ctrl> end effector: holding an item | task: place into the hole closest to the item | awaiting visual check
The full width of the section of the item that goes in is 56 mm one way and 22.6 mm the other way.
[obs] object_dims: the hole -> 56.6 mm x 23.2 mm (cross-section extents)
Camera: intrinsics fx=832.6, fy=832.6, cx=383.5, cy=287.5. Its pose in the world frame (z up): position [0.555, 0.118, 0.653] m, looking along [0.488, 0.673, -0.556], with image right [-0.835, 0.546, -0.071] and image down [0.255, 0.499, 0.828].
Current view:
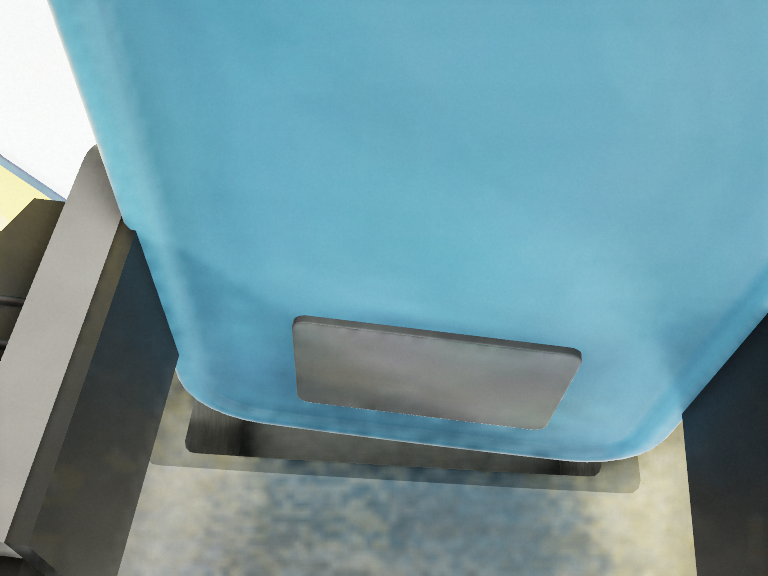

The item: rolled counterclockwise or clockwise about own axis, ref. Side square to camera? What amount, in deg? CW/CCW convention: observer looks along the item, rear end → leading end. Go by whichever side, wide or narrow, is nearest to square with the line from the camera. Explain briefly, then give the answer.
Across its leading end, its midline runs from (247, 344) to (594, 386)
Square to the camera, that would run from (251, 330) to (593, 401)
So it's rolled about 5° counterclockwise
Answer: Counterclockwise, 5 deg

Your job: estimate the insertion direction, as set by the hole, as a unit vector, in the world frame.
[0.53, 0.85, 0.00]

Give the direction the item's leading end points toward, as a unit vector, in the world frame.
[0.59, 0.80, -0.02]

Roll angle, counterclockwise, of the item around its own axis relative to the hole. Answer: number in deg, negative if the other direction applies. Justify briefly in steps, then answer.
Across its leading end, its midline runs from (247, 344) to (594, 386)
Matched to the hole, that would run from (246, 349) to (593, 381)
So it's rolled about 2° clockwise
Answer: -2

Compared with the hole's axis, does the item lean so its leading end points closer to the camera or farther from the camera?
Farther

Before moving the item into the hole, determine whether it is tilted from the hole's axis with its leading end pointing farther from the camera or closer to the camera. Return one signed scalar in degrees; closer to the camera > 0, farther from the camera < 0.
-2

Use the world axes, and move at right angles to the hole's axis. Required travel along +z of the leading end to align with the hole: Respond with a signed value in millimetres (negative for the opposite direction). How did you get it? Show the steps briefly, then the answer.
Move right ≈ -3.5 mm, along [-0.85, 0.53, -0.06]
Move farther from the camera ≈ 2.4 mm, along [0.05, -0.03, -1.00]
z: -3.5 × -0.06 + 2.4 × -1.0 = -2.2 mm
Answer: -2.2

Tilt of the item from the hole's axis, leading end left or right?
Left

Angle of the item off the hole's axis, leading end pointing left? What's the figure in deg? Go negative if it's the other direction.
+5

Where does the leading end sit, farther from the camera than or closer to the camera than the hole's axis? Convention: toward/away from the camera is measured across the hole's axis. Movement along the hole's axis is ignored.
Closer

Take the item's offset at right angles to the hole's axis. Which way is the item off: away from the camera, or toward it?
toward
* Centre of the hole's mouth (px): (394, 388)
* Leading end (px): (420, 365)
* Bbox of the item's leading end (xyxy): [229, 273, 597, 469]
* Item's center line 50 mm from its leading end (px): (479, 76)
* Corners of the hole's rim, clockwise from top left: (214, 309), (590, 328), (602, 478), (182, 453)
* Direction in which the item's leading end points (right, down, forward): [-0.06, 0.53, 0.84]
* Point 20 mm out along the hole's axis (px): (392, 313)
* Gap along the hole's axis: 11.0 mm
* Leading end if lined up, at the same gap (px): (393, 349)
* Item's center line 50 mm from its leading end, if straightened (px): (428, 63)
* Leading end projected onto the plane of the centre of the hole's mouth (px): (419, 403)
